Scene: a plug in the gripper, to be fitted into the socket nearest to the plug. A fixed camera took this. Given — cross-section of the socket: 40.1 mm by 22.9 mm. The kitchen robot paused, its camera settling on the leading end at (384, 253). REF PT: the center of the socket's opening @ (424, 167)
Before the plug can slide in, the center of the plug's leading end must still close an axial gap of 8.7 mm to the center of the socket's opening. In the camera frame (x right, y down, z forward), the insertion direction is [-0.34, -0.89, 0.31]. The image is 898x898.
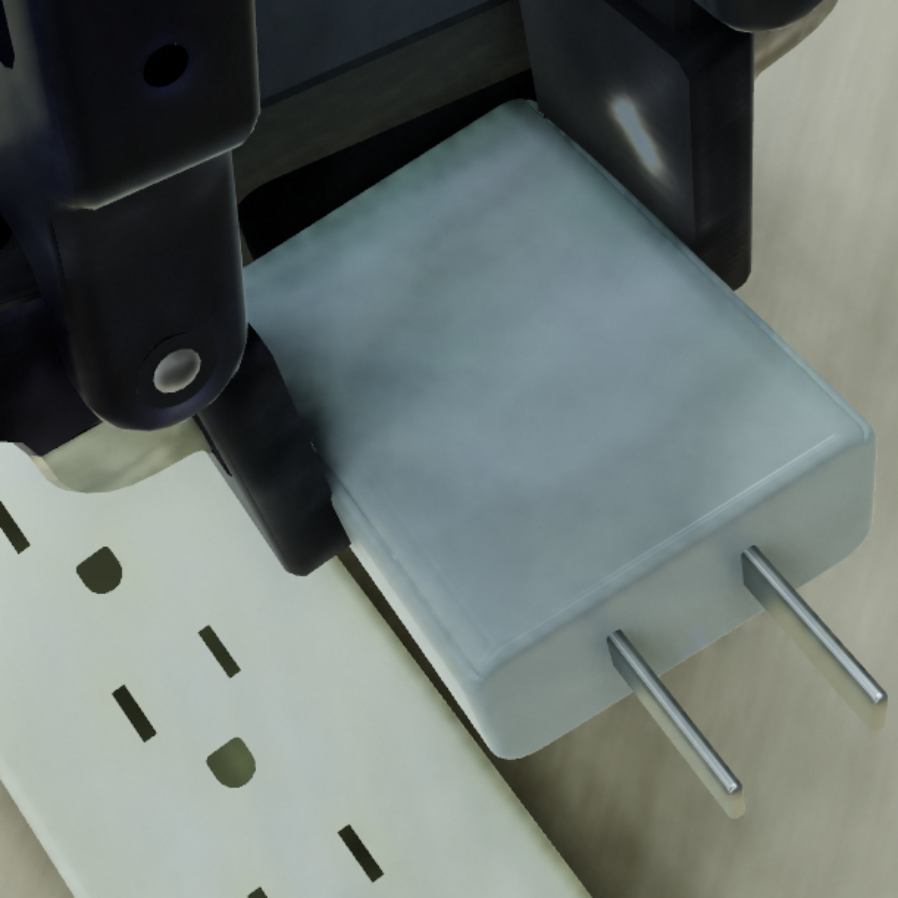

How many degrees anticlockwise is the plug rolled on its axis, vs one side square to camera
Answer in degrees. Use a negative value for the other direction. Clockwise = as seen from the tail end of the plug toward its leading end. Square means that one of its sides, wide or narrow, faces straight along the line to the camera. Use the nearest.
-11
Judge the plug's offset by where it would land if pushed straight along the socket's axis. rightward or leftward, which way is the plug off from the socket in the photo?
leftward
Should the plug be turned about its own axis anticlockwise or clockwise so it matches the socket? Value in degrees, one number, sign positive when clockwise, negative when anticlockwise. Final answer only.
1
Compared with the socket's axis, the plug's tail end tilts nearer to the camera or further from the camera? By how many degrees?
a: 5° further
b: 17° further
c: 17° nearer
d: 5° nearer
c
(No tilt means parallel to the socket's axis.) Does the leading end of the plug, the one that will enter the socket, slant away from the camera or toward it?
away
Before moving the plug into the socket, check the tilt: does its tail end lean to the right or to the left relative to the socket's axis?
right
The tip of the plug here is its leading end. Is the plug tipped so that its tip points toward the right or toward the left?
Its tip points toward the left.
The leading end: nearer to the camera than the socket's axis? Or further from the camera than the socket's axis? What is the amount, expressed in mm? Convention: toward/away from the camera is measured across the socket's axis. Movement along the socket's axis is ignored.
5 mm nearer
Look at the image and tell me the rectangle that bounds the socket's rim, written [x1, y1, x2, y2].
[238, 45, 609, 274]
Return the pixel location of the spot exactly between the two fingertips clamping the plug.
(467, 373)
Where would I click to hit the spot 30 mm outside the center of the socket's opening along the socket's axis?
(542, 424)
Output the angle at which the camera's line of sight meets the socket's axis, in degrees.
66
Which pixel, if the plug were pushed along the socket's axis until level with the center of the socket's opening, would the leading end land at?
(352, 180)
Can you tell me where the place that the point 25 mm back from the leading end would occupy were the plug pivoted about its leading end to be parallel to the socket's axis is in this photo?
(483, 477)
